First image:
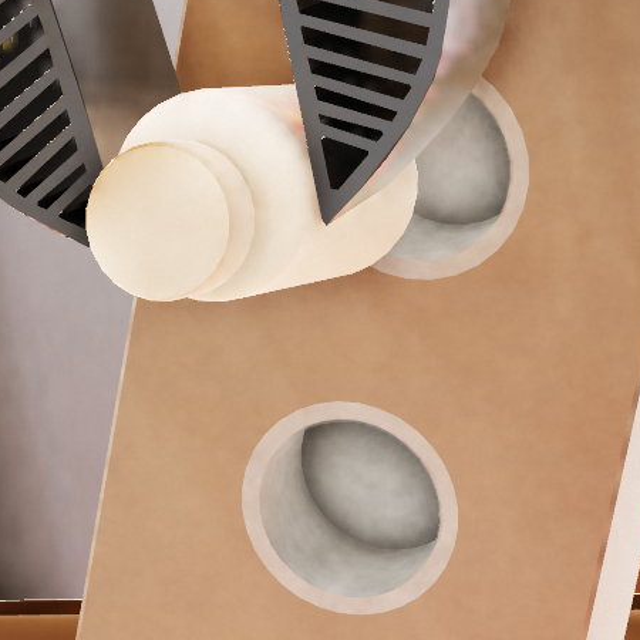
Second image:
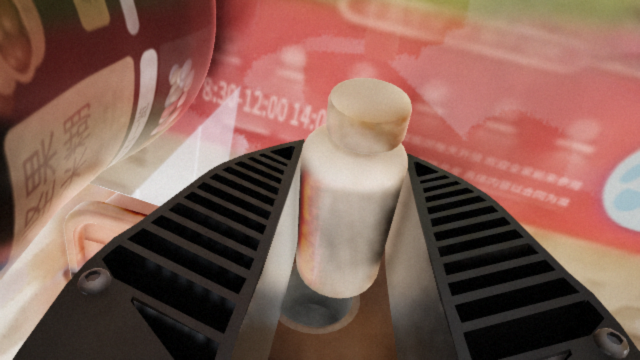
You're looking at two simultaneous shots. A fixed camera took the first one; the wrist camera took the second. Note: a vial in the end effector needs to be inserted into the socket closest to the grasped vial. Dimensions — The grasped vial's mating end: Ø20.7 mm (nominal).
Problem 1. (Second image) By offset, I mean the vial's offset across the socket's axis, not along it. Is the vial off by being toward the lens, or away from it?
Toward the lens, 2.9 mm.

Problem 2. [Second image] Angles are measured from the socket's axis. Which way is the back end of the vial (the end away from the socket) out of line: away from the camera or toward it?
Toward it

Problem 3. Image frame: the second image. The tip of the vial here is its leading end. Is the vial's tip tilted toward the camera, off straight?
No.

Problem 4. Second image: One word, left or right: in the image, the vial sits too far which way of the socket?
right

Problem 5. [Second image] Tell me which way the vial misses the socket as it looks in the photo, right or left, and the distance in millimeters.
Right, 4.9 millimeters
